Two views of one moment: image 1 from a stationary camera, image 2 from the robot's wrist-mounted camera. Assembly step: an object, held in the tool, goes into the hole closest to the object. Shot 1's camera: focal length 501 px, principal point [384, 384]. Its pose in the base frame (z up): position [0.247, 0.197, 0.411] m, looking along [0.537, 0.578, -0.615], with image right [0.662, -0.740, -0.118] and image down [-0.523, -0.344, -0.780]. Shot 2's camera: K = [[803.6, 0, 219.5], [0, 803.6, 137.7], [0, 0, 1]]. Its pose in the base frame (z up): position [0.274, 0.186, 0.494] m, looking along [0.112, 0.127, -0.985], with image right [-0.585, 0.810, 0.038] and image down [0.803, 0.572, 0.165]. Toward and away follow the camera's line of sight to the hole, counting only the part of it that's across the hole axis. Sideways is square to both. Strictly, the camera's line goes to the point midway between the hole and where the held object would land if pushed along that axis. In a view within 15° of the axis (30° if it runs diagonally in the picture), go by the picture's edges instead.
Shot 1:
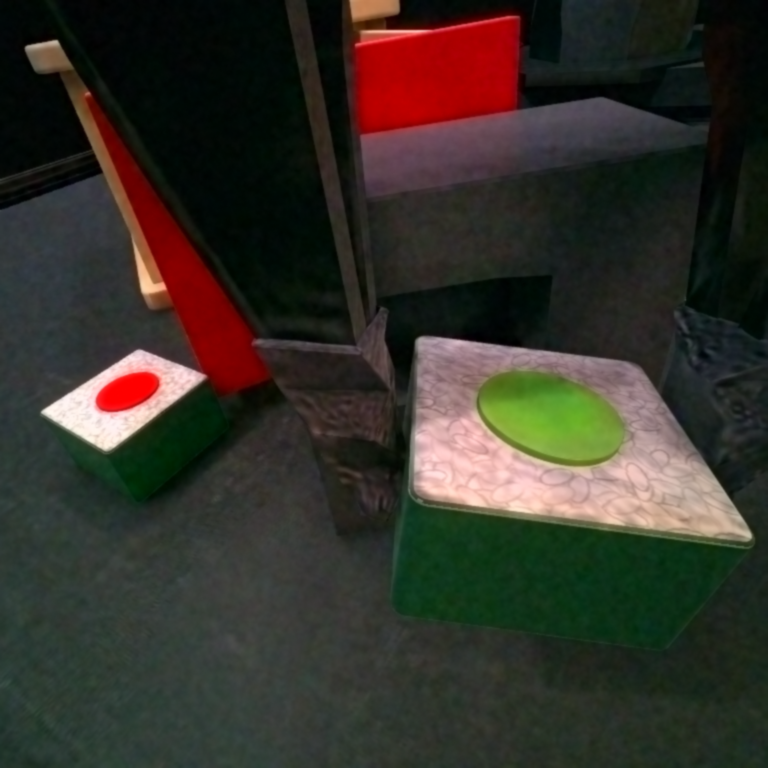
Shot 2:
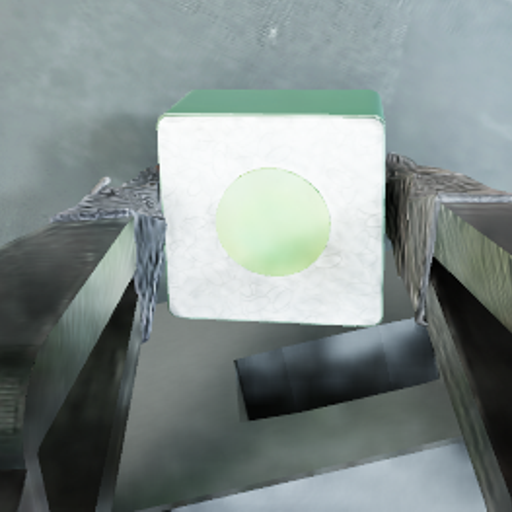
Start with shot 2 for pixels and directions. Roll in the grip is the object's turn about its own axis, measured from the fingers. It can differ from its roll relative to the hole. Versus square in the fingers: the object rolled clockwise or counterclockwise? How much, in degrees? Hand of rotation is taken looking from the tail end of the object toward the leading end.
10 deg clockwise
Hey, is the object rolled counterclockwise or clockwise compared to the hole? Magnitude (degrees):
13 deg clockwise
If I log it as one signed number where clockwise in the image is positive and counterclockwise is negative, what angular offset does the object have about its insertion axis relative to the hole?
13°
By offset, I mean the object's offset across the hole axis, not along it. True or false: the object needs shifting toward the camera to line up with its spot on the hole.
True
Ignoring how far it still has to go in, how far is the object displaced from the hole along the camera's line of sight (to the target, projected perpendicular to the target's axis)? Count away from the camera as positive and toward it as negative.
+3.0 mm
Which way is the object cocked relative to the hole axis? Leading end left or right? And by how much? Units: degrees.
11 deg left
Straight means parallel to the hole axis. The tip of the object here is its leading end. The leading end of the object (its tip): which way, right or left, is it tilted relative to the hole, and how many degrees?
Left, 11°
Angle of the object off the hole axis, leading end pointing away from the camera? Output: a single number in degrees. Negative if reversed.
4
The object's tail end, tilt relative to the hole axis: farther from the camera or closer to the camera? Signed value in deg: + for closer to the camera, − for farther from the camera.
4
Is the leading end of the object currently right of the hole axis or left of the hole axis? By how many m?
0.0087 m left
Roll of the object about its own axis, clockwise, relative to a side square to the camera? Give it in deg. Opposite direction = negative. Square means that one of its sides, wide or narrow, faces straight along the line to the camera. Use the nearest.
7
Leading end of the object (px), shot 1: [511, 399]
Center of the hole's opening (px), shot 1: [446, 346]
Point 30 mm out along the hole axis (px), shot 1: [489, 456]
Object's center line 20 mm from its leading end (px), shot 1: [531, 480]
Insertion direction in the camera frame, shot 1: [-0.12, -0.60, 0.79]
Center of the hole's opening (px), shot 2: [342, 365]
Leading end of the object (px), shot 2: [279, 296]
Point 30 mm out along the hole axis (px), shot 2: [309, 212]
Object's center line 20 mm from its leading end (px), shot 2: [276, 193]
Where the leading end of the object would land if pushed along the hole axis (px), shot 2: [295, 367]
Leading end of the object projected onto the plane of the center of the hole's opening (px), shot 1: [488, 354]
